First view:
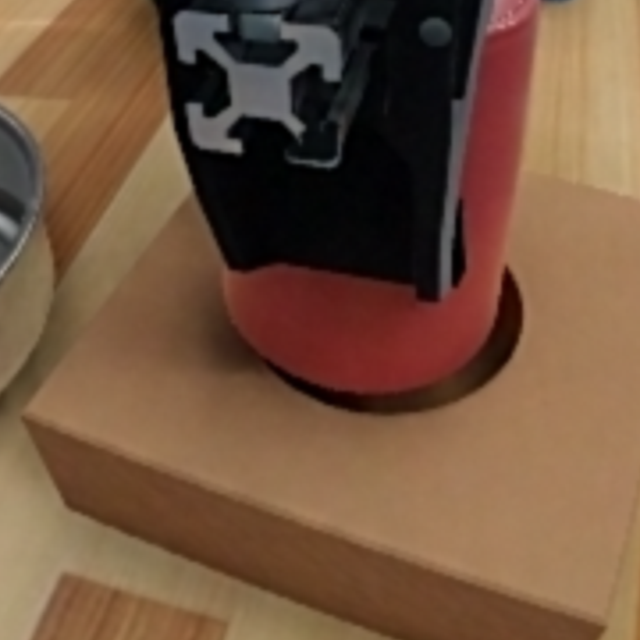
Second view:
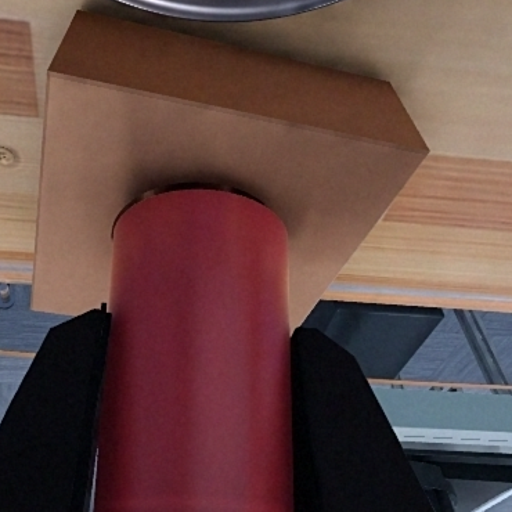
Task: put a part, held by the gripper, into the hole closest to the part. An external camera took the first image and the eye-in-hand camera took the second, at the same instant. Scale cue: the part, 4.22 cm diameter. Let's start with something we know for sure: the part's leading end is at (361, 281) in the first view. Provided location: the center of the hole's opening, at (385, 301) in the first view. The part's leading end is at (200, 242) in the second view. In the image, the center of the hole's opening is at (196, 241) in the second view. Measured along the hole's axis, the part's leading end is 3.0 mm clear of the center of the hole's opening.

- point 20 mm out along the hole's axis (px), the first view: (387, 201)
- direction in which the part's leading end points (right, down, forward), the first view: [0.02, 0.63, 0.78]
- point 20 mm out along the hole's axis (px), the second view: (195, 316)
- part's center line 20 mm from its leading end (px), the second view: (198, 325)
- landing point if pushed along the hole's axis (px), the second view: (200, 232)
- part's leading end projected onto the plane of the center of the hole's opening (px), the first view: (361, 294)
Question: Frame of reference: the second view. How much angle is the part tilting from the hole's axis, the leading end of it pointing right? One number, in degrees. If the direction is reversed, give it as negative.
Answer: 1
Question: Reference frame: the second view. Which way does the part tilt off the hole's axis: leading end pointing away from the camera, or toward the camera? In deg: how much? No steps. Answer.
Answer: toward, 6 degrees
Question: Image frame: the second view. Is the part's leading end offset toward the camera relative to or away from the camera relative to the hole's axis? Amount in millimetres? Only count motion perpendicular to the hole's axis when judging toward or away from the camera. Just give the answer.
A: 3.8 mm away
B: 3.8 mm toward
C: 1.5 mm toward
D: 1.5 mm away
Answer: B
